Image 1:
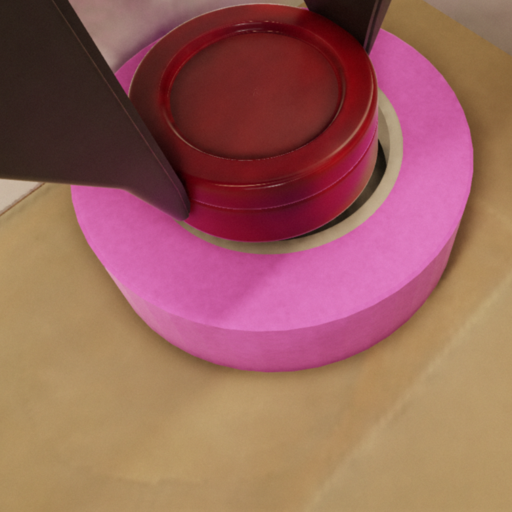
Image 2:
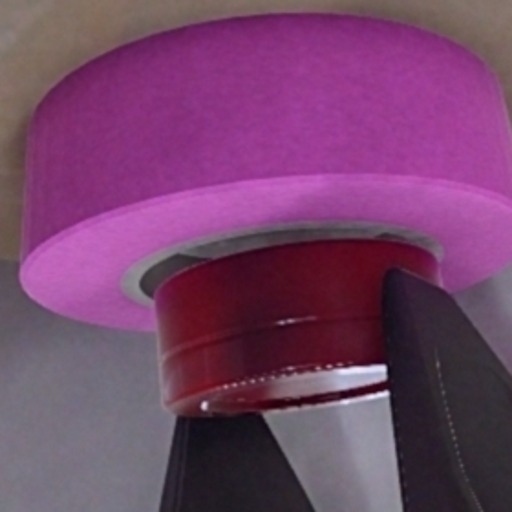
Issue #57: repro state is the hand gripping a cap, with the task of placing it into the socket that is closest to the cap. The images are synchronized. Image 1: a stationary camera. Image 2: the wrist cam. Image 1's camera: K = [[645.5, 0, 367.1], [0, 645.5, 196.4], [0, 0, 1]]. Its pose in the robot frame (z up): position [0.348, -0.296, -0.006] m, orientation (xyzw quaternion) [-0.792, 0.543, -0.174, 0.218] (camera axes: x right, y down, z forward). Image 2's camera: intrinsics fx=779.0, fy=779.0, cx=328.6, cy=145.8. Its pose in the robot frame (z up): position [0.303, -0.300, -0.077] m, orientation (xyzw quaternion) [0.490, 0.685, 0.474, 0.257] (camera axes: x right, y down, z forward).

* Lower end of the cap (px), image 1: (264, 143)
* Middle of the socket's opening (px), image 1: (276, 140)
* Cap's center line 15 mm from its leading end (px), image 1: (255, 92)
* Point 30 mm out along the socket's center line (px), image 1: (261, 28)
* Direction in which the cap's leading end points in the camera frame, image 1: [-0.02, 0.54, 0.84]
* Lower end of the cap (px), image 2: (298, 283)
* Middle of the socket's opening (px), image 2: (285, 276)
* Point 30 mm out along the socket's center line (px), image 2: (303, 476)
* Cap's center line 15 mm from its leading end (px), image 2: (309, 380)
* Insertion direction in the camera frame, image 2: [-0.11, -0.90, 0.42]
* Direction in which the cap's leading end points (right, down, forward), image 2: [-0.13, -0.90, 0.41]
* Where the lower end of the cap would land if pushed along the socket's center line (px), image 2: (297, 271)
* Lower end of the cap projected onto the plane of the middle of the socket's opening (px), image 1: (265, 149)
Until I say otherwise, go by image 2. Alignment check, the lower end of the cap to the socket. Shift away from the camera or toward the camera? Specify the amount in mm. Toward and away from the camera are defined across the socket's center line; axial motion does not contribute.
Away, 2.4 mm
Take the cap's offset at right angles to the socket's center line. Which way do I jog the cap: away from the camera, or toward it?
away
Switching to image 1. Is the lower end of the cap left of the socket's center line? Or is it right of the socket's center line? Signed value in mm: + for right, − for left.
-2.3
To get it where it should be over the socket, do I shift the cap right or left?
right
